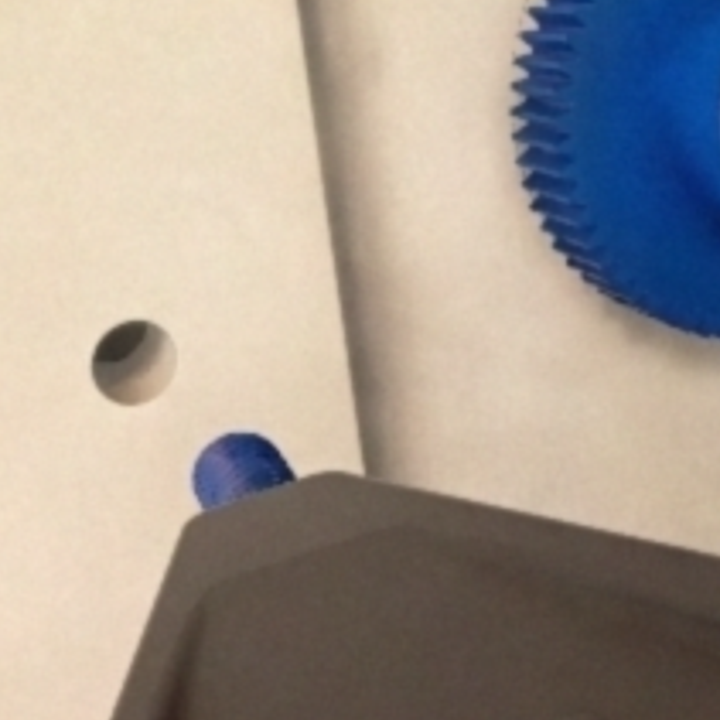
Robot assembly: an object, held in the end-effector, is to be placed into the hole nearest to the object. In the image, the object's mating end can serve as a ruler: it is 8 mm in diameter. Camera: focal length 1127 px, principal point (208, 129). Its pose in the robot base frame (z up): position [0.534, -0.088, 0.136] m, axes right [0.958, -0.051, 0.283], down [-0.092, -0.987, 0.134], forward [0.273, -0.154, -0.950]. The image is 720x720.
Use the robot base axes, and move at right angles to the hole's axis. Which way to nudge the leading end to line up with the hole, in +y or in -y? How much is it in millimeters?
+y, 2.9 mm

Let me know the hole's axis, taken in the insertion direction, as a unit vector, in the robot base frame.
[0.00, 0.00, -1.00]

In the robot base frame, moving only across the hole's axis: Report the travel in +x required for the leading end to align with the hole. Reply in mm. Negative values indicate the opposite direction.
-3.8

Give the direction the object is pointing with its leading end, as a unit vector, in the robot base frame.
[0.05, 0.01, -1.00]

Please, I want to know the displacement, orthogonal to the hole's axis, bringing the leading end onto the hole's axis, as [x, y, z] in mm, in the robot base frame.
[-3.8, 2.9, 0.0]

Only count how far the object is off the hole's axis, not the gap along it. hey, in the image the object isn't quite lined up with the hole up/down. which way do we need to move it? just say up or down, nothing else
up

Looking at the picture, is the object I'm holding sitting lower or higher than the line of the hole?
lower
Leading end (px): (237, 472)
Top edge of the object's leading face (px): (237, 428)
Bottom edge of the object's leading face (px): (236, 516)
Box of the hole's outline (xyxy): [92, 321, 177, 405]
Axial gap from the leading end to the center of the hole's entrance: 22.0 mm
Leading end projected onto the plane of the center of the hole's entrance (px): (173, 384)
